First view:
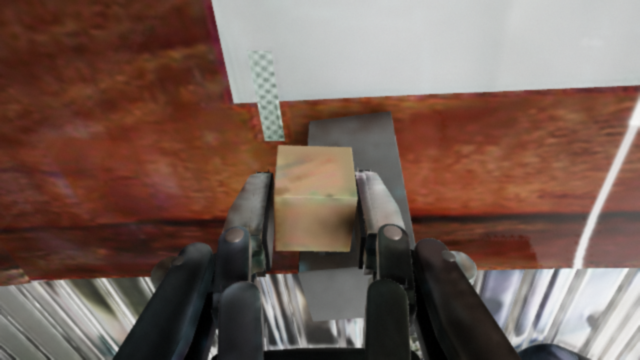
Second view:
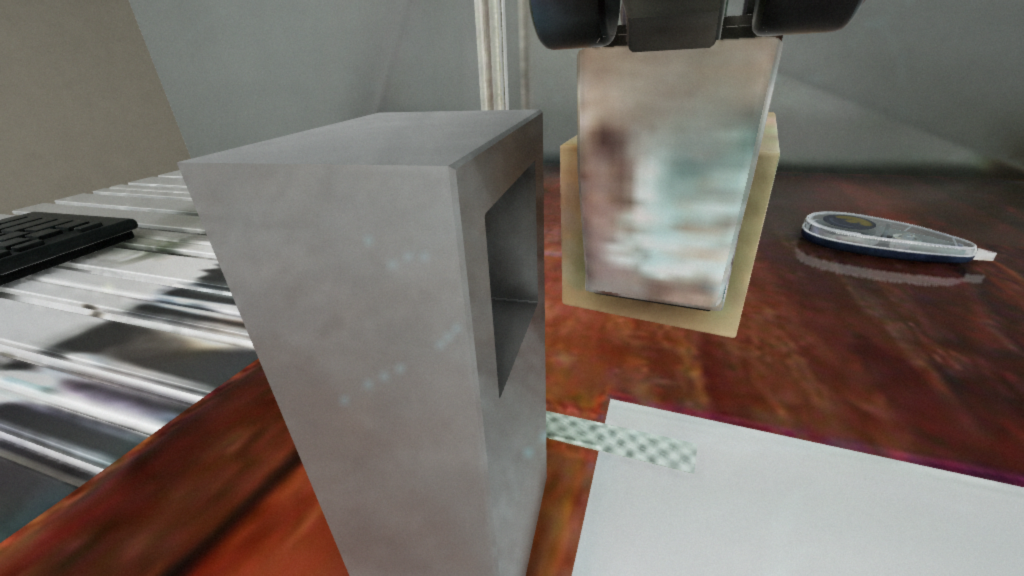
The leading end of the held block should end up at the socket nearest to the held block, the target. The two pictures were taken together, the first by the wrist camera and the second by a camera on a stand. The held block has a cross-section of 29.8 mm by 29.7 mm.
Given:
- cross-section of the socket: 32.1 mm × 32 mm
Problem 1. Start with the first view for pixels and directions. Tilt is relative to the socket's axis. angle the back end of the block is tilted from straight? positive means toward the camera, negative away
+2°

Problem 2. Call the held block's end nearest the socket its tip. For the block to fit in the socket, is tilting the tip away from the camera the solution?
No

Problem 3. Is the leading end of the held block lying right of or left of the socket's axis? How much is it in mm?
18.1 mm left

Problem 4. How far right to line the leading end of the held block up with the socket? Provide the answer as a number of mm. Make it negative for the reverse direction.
18.1

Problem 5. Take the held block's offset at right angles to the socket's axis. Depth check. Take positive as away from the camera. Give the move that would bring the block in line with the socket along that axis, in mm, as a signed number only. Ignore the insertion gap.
+4.5

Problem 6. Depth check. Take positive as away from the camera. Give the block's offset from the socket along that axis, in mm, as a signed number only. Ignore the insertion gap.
-4.5

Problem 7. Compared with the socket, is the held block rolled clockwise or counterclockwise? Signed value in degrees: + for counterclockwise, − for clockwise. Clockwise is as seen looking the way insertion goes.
2

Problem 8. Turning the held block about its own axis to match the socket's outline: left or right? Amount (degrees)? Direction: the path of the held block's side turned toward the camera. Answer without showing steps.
2° left

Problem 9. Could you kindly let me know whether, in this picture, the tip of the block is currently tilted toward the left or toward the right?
The tip is tilted toward the left.
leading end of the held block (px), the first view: (312, 223)
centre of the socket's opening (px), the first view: (355, 223)
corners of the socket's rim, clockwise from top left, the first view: (320, 202), (388, 195), (395, 248), (318, 255)
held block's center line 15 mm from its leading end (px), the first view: (313, 198)
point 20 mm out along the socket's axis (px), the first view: (349, 191)
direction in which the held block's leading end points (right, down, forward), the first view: [-0.05, 0.74, 0.67]
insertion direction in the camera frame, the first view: [0.16, 0.75, 0.65]
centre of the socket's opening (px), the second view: (518, 270)
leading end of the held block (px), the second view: (587, 204)
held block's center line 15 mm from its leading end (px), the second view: (665, 211)
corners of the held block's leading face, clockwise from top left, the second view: (558, 144), (610, 112), (605, 242), (561, 305)
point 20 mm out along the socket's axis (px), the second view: (634, 279)
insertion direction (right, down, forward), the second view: [-0.97, -0.08, 0.24]
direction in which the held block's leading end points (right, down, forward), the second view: [-0.89, -0.17, 0.42]
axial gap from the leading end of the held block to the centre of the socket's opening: 10.1 mm
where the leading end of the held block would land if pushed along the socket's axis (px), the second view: (537, 202)
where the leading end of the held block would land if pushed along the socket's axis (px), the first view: (316, 239)

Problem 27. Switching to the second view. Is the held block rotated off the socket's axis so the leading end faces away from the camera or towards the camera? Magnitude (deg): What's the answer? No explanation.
11° away
